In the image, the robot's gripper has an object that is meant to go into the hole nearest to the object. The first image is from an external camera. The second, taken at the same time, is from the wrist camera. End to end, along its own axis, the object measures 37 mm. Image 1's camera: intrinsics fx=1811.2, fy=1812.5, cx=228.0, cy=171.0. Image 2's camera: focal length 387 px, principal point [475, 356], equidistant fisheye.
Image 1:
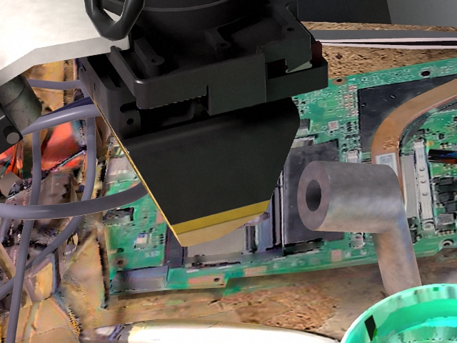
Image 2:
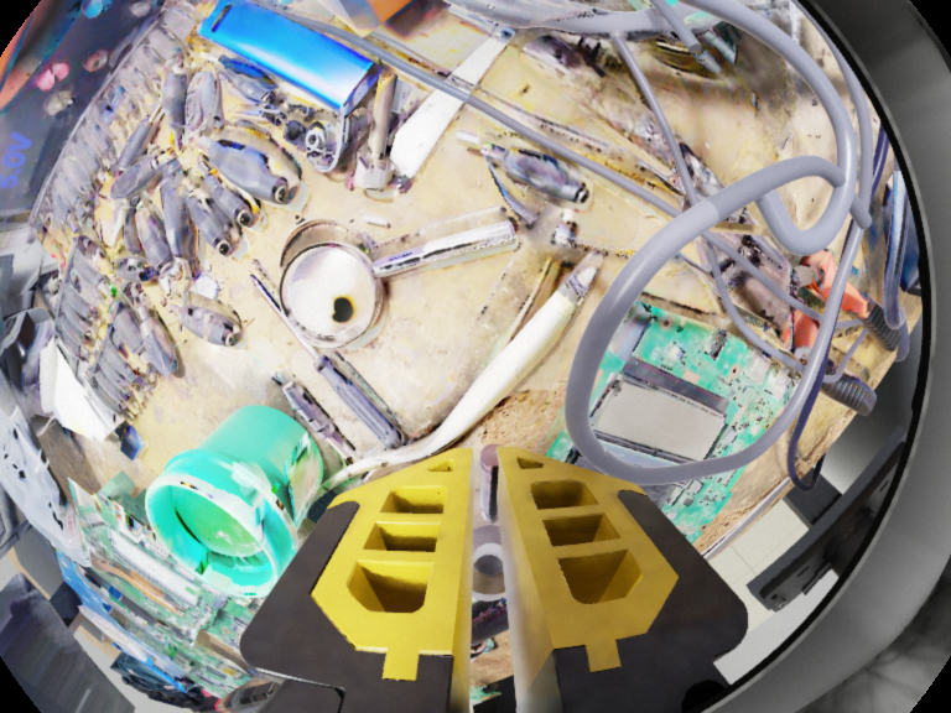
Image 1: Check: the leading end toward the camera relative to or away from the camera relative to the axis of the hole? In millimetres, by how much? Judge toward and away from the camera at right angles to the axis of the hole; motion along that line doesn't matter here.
4.8 mm away
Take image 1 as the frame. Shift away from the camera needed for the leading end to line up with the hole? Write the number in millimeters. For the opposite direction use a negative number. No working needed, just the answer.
-4.8
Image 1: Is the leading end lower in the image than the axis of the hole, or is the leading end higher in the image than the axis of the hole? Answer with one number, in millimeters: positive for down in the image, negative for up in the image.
7.9
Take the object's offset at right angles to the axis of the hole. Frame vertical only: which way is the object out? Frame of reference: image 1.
Toward the bottom
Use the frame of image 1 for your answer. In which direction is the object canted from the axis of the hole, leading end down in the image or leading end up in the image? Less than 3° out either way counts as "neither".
up
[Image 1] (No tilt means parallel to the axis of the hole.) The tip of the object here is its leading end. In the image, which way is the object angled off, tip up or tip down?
Tip up
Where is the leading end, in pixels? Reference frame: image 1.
[269, 215]
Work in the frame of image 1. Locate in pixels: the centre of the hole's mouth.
[313, 195]
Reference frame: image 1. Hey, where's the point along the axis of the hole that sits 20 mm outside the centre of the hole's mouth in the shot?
[264, 193]
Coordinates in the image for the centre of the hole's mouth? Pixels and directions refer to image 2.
[490, 559]
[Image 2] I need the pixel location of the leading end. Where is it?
[491, 522]
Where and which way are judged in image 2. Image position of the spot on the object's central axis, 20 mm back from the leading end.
[493, 490]
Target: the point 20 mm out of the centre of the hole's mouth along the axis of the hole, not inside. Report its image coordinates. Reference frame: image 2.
[492, 547]
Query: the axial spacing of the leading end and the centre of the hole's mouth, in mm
15.4
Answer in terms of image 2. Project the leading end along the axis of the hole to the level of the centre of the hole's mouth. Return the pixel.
[490, 533]
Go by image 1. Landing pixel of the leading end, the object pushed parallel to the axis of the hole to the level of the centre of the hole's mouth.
[306, 216]
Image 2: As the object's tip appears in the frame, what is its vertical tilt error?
Tip tilted down
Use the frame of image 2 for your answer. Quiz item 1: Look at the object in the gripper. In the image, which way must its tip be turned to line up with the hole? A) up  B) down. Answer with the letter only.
A
